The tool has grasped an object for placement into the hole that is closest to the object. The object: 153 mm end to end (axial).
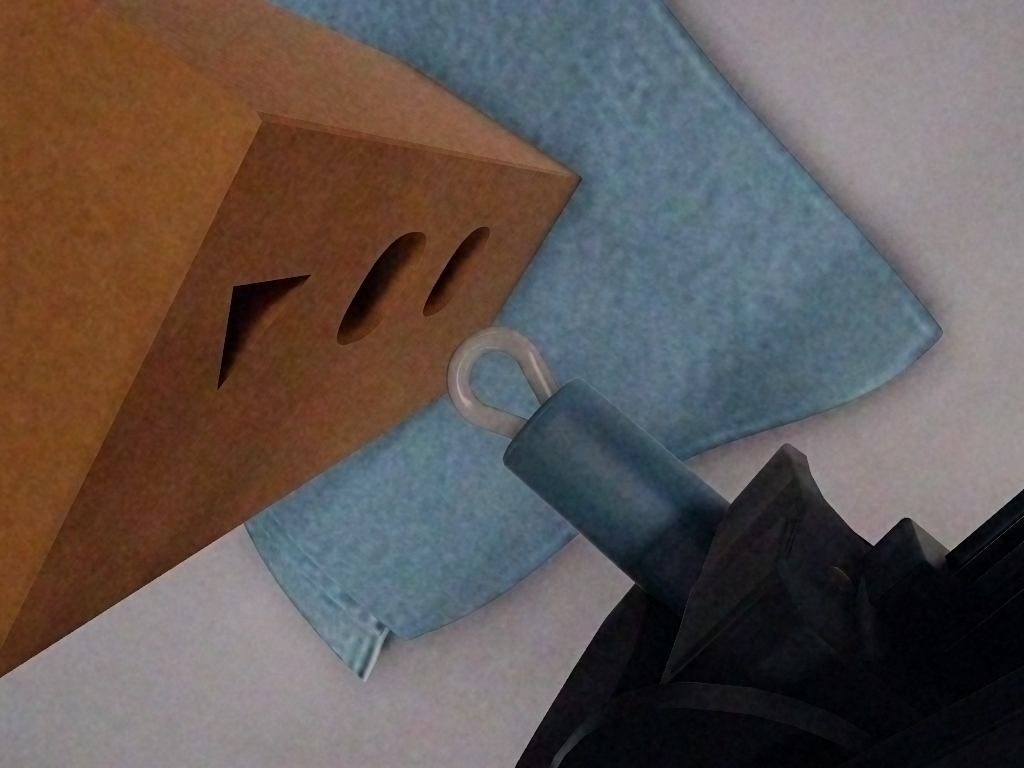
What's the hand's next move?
Swing the object's tail end 6.3° toward the top of the picture, pivoting on its leading end. Move the object 2.8 mm toward the viewer. Then slide it straight in.
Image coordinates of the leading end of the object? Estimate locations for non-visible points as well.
[457, 345]
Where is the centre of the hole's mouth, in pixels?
[383, 288]
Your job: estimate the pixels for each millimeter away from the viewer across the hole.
2.3
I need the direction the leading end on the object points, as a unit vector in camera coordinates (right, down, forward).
[-0.75, -0.65, 0.09]
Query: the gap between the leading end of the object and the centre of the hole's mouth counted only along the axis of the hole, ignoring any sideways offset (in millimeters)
10.7
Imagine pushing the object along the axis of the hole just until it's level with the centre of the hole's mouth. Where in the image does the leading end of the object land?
[385, 296]
